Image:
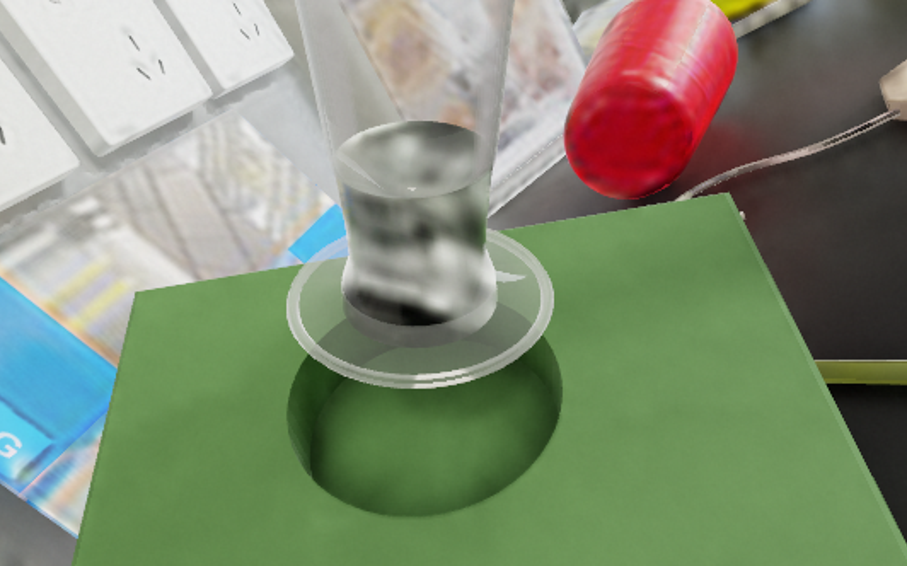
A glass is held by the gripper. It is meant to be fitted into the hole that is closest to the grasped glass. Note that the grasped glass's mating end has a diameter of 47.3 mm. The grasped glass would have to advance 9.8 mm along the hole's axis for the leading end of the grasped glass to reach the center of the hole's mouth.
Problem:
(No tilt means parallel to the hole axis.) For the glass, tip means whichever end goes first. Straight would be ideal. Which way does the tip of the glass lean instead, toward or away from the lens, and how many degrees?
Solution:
Toward the lens, 7°
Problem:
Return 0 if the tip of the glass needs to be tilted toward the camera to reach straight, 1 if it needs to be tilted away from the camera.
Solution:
1
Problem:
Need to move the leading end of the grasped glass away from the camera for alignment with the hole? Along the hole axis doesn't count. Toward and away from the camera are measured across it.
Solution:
No
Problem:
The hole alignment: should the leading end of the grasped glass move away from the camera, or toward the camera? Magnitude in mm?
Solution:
Toward, 13.2 mm
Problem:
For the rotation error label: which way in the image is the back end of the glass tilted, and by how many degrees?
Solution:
Right, 8°
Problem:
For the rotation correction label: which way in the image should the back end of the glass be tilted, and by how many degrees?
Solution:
Left, 8°
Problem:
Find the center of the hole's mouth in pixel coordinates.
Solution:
x=421, y=391
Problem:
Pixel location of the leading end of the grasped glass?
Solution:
x=419, y=297
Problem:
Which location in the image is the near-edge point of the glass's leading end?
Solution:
x=445, y=388
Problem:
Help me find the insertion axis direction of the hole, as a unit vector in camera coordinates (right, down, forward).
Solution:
[0.16, 0.57, 0.81]
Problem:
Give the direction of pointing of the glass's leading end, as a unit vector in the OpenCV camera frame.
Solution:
[0.04, 0.69, 0.72]
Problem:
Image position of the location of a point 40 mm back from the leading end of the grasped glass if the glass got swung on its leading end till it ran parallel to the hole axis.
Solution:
x=373, y=90
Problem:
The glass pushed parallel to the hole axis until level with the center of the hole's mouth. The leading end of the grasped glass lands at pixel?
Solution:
x=427, y=333
